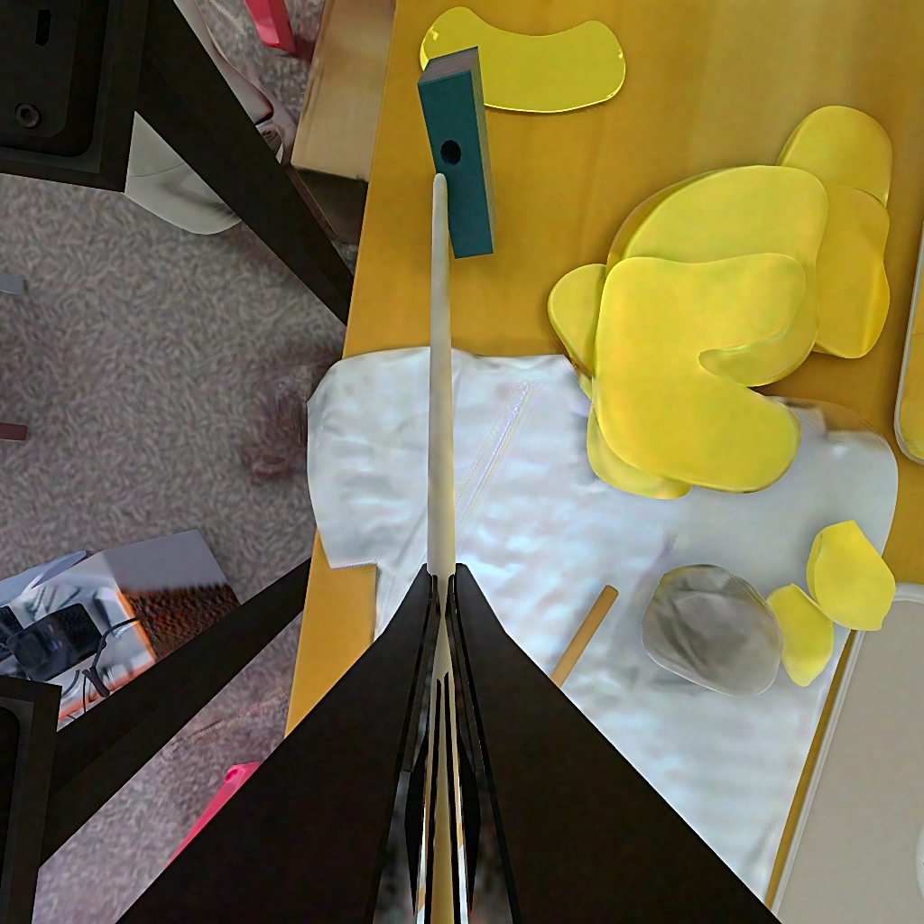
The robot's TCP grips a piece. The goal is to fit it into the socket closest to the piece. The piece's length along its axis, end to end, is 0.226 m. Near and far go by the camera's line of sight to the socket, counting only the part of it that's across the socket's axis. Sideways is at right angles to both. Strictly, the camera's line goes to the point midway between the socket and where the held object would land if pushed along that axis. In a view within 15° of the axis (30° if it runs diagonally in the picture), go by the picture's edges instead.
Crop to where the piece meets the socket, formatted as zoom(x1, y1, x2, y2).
zoom(370, 120, 490, 240)
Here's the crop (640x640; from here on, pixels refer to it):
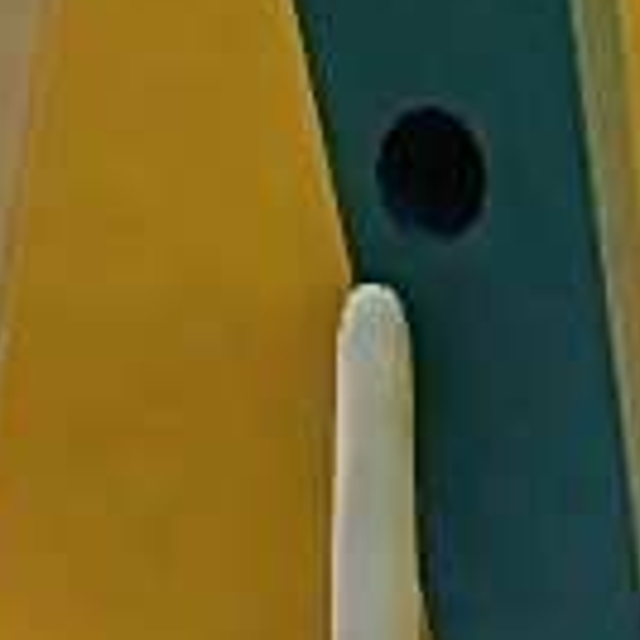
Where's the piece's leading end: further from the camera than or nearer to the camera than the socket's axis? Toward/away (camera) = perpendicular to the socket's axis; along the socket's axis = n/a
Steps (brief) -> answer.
Leading end at (374, 304), socket at (431, 177)
Gap along the axis ≈ 6.4 mm
Pushed straight in, it lands at (386, 262)
Its miss has a component of 98.1 px further from the camera
Scale that way ≈ 17.02 px/mm
Offset = 98.1 / 17.02 = 5.8 mm
=> further
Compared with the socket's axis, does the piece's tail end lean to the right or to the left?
right
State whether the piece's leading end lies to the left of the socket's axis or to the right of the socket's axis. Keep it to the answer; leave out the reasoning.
left
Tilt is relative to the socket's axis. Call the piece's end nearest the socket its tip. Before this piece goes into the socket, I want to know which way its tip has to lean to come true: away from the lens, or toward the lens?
Away from the lens
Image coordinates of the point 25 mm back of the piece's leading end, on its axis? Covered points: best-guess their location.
(374, 588)
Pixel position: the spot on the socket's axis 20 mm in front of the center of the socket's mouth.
(393, 314)
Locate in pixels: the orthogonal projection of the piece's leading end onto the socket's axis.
(419, 218)
